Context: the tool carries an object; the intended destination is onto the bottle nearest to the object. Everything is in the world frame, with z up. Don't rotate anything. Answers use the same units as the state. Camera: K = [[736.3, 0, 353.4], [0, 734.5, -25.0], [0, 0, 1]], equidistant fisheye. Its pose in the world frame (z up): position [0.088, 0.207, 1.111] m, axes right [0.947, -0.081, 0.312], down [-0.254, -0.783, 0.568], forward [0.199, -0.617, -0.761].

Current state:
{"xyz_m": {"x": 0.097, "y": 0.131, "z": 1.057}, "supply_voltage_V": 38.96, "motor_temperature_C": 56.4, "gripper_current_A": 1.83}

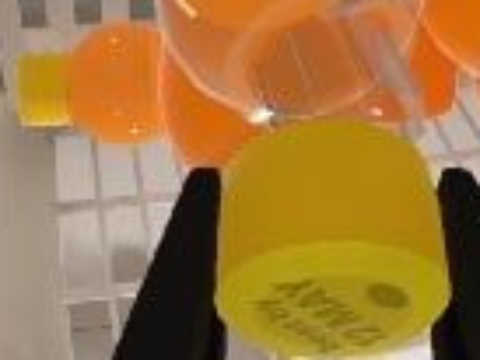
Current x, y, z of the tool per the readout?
{"x": 0.097, "y": 0.131, "z": 1.057}
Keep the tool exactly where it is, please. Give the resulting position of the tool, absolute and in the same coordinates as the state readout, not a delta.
{"x": 0.097, "y": 0.131, "z": 1.057}
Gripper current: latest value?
1.83 A
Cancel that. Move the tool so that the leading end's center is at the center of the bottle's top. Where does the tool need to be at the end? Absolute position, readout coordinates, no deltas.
{"x": 0.103, "y": 0.130, "z": 1.049}
